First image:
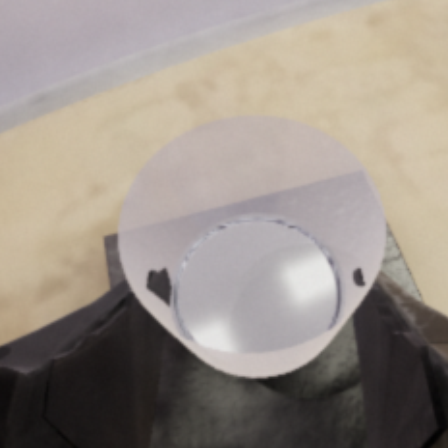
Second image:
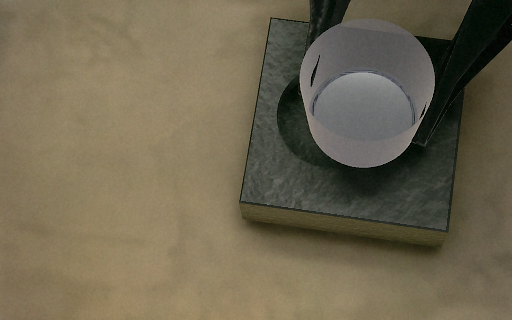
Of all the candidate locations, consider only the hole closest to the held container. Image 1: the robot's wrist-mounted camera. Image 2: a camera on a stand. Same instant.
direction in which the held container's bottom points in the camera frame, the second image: [0.04, 0.35, 0.94]
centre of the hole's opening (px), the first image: (309, 316)
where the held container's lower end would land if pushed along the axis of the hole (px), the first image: (260, 314)
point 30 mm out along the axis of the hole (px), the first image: (314, 278)
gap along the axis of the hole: 18.8 mm
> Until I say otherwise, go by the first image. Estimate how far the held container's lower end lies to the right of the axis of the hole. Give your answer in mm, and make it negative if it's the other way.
-16.6
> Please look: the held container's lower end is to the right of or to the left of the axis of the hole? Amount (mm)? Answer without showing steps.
16.6 mm left
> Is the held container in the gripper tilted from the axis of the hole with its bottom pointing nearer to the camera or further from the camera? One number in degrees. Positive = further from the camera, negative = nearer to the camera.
+3
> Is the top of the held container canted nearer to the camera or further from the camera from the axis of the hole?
nearer
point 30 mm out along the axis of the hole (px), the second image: (332, 94)
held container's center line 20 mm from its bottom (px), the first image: (254, 265)
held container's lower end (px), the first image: (257, 292)
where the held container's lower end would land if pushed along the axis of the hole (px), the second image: (361, 130)
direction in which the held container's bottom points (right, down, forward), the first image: [0.03, 0.53, 0.85]
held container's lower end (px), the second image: (362, 117)
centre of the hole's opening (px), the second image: (331, 115)
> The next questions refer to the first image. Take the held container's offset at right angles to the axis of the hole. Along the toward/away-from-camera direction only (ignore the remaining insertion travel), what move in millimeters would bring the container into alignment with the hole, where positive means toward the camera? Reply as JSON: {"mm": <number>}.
{"mm": 0.9}
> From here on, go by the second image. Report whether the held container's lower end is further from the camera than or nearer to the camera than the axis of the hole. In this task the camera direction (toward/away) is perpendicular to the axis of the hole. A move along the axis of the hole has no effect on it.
nearer
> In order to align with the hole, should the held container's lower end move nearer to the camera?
no
